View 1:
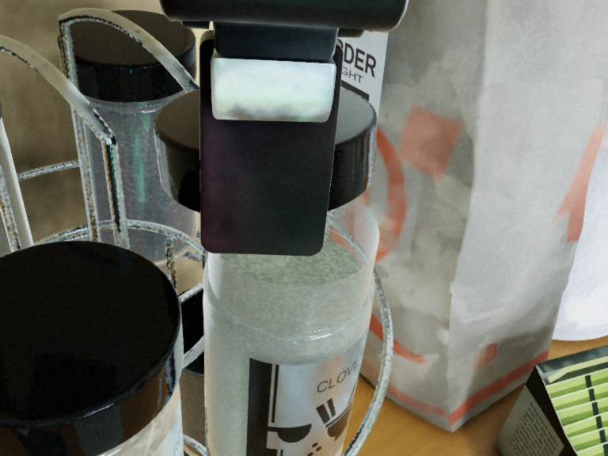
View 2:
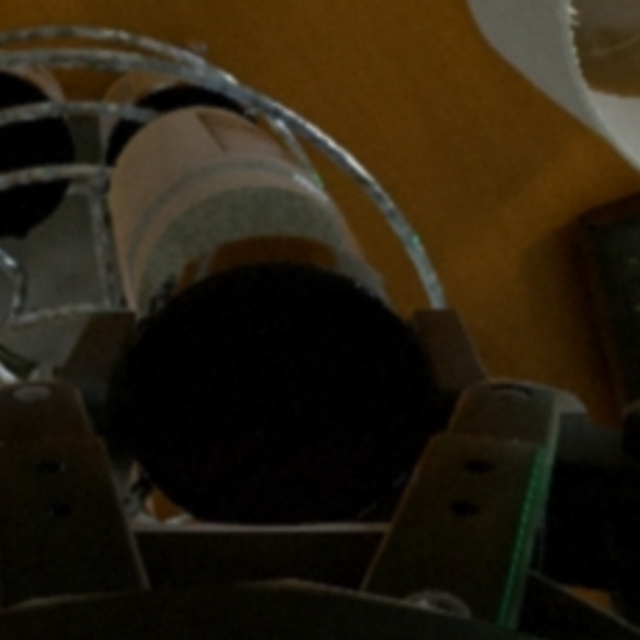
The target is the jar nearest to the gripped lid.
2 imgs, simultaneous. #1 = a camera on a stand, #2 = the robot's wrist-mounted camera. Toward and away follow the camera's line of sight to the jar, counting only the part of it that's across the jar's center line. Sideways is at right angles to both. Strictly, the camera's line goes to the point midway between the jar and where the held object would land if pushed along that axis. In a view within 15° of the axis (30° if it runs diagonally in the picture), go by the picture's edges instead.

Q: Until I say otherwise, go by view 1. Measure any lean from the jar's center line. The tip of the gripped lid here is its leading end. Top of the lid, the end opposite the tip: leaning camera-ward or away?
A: Away

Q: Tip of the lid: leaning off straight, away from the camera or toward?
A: Toward

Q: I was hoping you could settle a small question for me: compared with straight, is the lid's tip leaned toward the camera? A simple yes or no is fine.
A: Yes

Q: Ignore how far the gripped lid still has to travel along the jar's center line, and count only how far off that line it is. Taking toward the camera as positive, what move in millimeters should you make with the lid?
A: -0.7 mm

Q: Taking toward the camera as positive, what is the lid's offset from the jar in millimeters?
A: 0.7 mm

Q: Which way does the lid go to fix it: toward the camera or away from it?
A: Away from the camera, 0.7 mm.

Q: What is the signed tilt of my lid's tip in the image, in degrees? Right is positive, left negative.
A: 6°

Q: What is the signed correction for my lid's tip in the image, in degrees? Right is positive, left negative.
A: -6°

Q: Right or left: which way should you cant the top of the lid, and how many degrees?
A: Right, 6 degrees

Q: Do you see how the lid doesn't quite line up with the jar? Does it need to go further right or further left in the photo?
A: It needs to go further right.

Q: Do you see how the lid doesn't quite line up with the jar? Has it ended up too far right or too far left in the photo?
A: It's ended up too far left.
